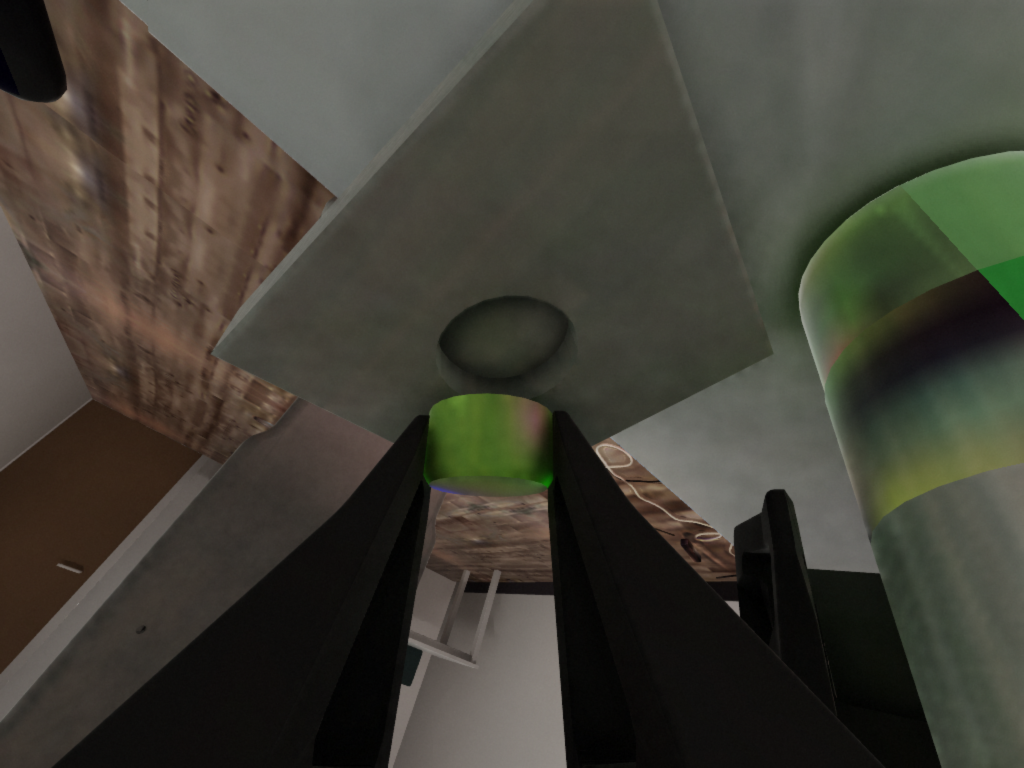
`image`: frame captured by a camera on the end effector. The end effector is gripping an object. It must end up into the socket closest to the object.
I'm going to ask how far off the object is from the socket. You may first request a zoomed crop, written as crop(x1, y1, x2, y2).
crop(270, 250, 610, 590)
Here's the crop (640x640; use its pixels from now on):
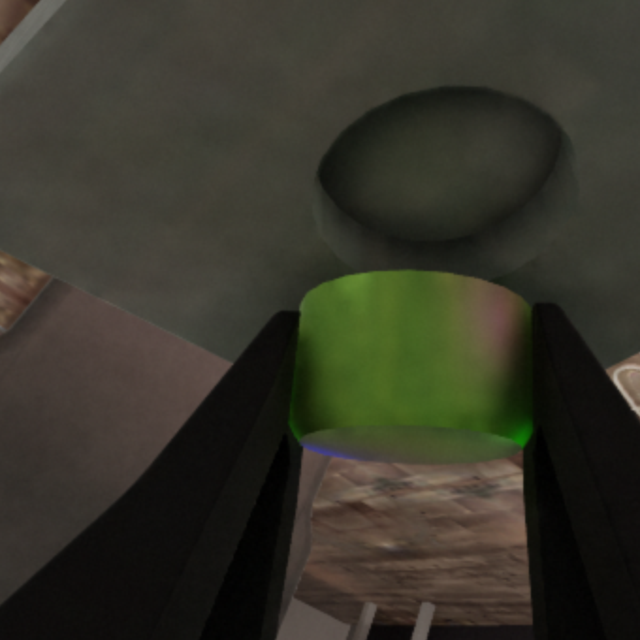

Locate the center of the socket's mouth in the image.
(448, 201)

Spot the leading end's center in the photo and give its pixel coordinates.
(417, 316)

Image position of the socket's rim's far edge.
(458, 288)

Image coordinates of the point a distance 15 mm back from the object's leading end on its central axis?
(412, 431)

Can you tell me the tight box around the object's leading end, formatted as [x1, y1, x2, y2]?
[300, 269, 532, 350]

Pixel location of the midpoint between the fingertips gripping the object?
(416, 335)

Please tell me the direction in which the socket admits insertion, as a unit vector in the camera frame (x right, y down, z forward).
[-0.13, -0.72, 0.69]

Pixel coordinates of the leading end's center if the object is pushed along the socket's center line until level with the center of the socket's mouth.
(411, 269)

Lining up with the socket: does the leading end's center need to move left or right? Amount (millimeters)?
Right, 6 mm

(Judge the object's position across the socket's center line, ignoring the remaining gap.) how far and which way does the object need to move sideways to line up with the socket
6 mm right

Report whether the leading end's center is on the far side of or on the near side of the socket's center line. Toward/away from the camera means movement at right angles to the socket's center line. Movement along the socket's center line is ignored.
Far side

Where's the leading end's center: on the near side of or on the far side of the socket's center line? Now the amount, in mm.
Far side, 12 mm

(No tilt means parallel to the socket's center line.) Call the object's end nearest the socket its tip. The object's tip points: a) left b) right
b

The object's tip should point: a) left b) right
a

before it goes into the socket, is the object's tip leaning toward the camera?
yes
